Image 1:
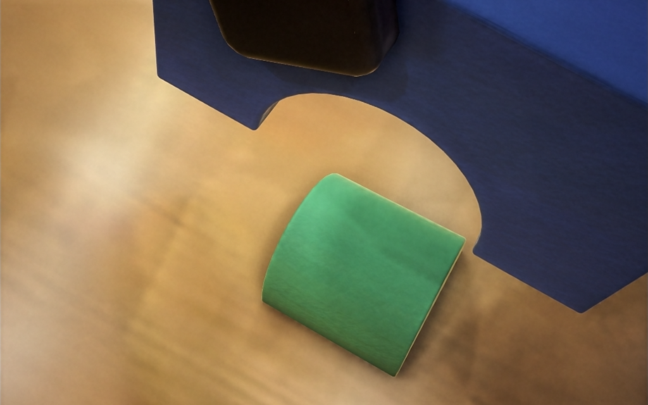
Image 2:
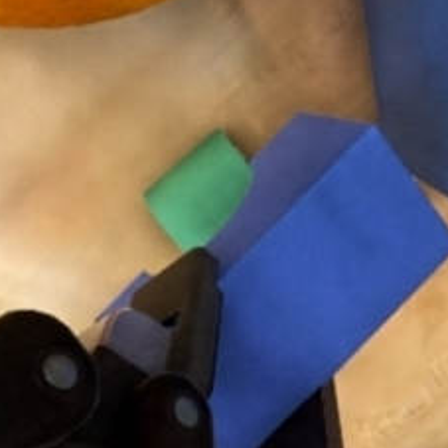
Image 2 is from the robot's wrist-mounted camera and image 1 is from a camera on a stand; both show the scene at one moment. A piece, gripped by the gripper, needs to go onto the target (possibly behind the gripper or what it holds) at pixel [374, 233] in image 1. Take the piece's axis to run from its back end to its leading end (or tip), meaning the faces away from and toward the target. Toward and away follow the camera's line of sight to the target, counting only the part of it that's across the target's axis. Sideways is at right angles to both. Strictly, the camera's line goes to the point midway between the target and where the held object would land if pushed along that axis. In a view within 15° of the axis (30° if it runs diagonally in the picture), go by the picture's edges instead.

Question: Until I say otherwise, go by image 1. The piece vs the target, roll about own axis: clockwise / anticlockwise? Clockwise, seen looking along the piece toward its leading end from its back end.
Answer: Anticlockwise
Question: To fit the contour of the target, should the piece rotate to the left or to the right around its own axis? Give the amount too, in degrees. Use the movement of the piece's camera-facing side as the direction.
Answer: Left, 2°
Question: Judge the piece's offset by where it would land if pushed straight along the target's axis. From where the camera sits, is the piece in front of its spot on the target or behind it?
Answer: behind
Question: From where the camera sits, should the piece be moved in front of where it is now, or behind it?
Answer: in front
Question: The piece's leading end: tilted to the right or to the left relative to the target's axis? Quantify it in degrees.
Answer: Left, 9°
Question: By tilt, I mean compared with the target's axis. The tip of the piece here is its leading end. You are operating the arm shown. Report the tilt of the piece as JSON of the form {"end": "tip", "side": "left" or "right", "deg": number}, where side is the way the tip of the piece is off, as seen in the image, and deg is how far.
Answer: {"end": "tip", "side": "left", "deg": 9}
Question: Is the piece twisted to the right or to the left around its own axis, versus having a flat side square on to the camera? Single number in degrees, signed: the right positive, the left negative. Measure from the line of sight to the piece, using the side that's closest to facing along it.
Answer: -4
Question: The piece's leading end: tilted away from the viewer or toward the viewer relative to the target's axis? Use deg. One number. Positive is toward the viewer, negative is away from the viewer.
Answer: -1
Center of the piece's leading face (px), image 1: (407, 115)
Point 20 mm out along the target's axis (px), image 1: (386, 181)
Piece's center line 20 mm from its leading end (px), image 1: (450, 29)
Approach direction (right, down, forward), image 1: [-0.05, 0.54, 0.84]
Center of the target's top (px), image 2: (222, 216)
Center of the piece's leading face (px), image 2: (242, 260)
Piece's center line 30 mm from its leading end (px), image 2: (282, 303)
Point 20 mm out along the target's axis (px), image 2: (233, 240)
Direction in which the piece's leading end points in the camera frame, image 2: [-0.35, -0.34, 0.87]
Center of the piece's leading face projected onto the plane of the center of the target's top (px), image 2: (220, 211)
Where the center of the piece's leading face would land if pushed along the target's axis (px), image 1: (380, 228)
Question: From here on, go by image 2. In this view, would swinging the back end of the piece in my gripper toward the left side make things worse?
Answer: No
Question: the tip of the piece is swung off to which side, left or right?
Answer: left
